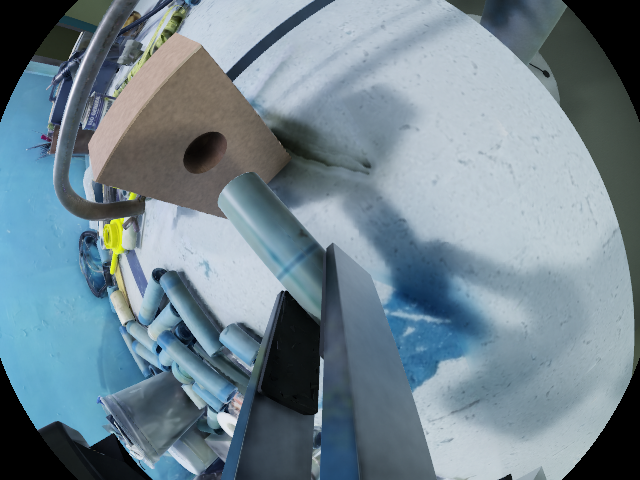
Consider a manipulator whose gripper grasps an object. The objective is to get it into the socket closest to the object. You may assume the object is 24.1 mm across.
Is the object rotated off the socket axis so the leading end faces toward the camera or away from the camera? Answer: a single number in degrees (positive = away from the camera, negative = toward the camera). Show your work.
If it were straight, the object would be seen about 57° from end-on
It's seen about 63° from end-on
Its back end leans 63 - 57 = 6° away from the camera, so its leading end points toward the camera
Answer: -6
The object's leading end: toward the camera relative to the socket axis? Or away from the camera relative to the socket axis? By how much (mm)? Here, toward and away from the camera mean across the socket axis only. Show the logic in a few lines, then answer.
Leading end at (238, 190), socket at (205, 153)
Gap along the axis ≈ 25.0 mm
Pushed straight in, it lands at (213, 161)
Its miss has a component of 11.0 px away from the camera
Scale that way ≈ 1.26 px/mm
Offset = 11.0 / 1.26 = 8.7 mm
Answer: Away, 8.7 mm
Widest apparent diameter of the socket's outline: 51 px
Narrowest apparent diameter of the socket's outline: 33 px
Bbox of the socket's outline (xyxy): [183, 131, 226, 173]
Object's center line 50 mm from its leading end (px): (306, 270)
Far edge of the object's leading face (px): (244, 198)
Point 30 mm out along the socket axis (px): (236, 190)
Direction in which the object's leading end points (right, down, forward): [-0.67, -0.74, 0.08]
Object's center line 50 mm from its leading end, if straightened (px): (307, 268)
